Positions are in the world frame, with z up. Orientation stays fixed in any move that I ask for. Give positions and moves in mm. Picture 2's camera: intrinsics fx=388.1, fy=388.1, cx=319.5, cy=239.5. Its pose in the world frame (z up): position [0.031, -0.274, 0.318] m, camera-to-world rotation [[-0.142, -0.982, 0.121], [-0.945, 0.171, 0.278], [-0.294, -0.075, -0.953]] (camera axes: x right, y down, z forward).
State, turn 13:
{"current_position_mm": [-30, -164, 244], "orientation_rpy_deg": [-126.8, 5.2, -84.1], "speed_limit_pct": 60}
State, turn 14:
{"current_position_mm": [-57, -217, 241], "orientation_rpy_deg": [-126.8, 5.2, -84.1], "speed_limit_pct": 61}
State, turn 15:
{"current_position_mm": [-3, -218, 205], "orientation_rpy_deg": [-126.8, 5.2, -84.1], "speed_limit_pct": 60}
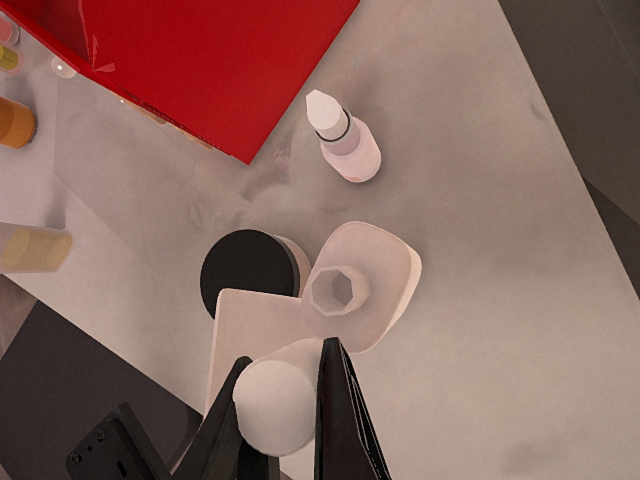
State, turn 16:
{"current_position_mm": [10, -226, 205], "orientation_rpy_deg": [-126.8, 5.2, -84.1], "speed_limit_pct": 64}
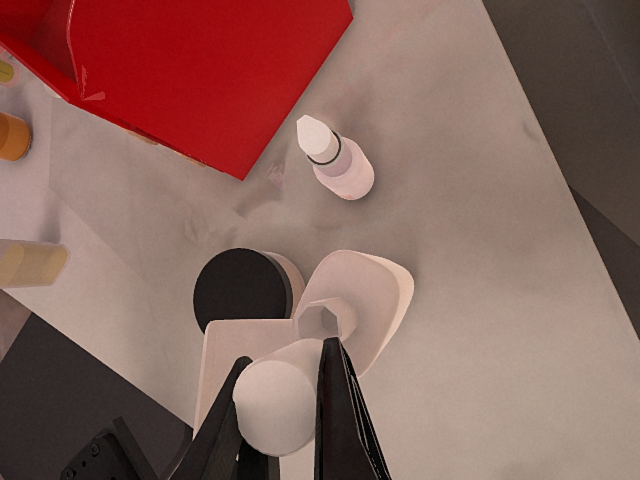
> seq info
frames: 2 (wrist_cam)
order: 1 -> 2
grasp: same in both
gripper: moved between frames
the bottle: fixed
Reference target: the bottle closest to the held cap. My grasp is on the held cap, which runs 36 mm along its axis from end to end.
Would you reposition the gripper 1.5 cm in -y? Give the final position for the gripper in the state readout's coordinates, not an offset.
[10, -241, 205]

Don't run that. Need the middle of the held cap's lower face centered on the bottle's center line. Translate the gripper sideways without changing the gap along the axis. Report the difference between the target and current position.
[15, 2, 0]
